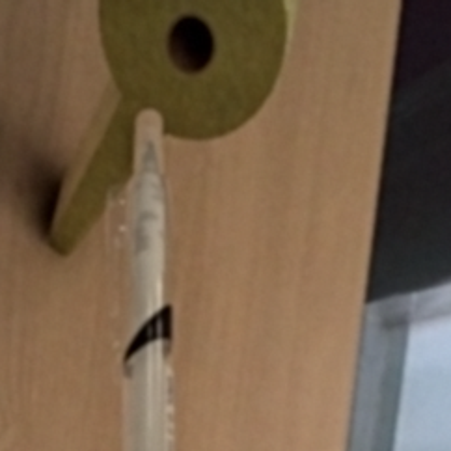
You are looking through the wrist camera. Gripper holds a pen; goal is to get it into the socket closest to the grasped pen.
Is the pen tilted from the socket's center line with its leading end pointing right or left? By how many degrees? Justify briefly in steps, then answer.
Leading end at (148, 121)
50 mm back along its center line: (148, 342)
If it were straight, that would be at (97, 338)
The difference has a component of 50.8 px right
At about 4.92 px/mm, that's 50.8 / 4.92 = 10.3 mm
Its rear end leans asin(10.3 / 50) = 12° that way, so its leading end points left
Answer: left, 12 degrees
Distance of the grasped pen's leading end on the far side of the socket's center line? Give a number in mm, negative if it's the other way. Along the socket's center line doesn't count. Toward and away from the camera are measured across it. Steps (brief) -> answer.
Leading end at (148, 121), socket at (191, 45)
Gap along the axis ≈ 9.0 mm
Pushed straight in, it lands at (157, 84)
Its miss has a component of 49.8 px away from the camera
Scale that way ≈ 5.42 px/mm
Offset = 49.8 / 5.42 = 9.2 mm
Answer: 9.2
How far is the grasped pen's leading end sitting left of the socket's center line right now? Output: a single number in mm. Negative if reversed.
4.8
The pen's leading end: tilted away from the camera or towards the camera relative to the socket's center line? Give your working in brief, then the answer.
If it were straight, the pen would be seen about 43° from end-on
It's seen about 41° from end-on
Its rear end leans 43 - 41 = 2° towards the camera, so its leading end points away from the camera
Answer: away
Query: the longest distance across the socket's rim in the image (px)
55 px
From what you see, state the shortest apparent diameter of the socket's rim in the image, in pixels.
44 px
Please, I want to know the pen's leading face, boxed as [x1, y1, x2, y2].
[135, 107, 162, 135]
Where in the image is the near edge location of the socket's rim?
(197, 18)
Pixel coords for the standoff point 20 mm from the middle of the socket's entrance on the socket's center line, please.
(169, 135)
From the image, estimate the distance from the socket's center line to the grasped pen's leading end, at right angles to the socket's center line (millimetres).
10.4 mm
